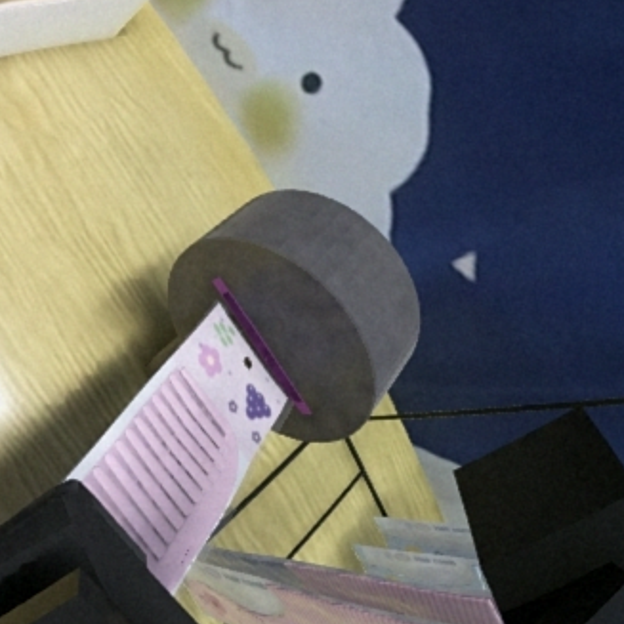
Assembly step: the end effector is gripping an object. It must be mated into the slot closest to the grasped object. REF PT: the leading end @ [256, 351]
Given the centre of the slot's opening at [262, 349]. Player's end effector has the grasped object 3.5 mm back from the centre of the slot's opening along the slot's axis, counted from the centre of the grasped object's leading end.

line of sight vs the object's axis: 37 deg
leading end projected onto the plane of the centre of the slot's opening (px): [260, 346]
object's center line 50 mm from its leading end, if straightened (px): [191, 418]

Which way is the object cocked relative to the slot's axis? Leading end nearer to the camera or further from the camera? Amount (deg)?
further, 18 deg

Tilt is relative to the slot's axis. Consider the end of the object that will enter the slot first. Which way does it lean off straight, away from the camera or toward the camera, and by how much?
Away from the camera, 18°

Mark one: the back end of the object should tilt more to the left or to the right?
left

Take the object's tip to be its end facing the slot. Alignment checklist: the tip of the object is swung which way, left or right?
left

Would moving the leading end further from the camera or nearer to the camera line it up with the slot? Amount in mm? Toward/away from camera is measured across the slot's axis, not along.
further, 0.3 mm

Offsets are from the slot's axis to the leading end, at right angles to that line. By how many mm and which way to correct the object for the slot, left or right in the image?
1.6 mm right
